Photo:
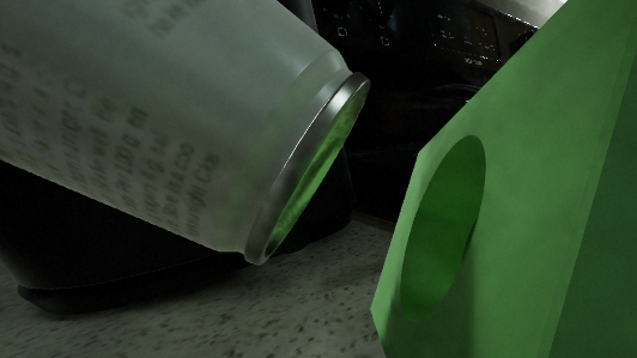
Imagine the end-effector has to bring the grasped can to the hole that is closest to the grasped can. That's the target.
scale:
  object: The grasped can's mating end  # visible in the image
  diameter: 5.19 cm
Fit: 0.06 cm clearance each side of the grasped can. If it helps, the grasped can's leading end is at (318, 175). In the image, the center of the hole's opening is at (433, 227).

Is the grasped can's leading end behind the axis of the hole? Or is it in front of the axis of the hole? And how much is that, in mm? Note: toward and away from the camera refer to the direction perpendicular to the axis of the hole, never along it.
Behind, 1.6 mm

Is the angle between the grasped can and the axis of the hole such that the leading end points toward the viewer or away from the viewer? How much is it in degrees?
Away, 3°

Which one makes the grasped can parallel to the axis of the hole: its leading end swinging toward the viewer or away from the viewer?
Toward

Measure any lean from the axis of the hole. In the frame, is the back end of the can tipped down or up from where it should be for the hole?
up

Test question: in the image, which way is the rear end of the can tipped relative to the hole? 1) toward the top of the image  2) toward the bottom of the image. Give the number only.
1

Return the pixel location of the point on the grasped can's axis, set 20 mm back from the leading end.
(230, 122)

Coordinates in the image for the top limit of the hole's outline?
(464, 137)

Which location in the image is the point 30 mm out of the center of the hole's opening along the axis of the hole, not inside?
(323, 190)

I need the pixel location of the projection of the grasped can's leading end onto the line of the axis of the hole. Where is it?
(313, 186)

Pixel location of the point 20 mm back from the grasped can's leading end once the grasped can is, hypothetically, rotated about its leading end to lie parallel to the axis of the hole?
(224, 141)

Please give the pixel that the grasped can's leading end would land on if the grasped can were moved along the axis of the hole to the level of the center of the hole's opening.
(434, 217)
